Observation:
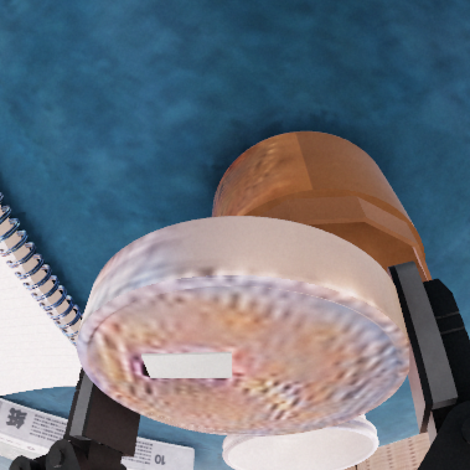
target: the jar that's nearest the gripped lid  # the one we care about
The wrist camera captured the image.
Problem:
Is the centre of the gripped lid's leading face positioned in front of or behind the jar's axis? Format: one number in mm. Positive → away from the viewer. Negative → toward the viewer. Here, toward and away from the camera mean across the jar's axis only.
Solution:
-13.8

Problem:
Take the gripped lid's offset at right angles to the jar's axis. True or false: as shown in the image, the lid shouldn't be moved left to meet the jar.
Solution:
True

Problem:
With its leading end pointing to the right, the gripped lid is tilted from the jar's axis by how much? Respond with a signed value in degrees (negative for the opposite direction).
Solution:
2.4

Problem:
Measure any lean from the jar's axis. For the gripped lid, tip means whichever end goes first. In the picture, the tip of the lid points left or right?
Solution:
right

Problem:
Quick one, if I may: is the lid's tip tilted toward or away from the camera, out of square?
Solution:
Toward

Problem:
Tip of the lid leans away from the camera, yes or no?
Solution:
No
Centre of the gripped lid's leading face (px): (244, 338)
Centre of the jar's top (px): (323, 314)
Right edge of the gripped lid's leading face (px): (398, 327)
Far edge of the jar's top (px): (321, 375)
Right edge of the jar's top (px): (431, 302)
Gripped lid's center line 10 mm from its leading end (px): (243, 371)
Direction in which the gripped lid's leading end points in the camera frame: [0.04, -0.76, 0.64]

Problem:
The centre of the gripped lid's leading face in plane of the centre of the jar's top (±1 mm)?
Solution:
No
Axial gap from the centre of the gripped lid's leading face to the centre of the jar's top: 17.6 mm
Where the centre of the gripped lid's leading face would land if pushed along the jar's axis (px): (245, 291)
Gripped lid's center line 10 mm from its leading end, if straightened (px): (244, 369)
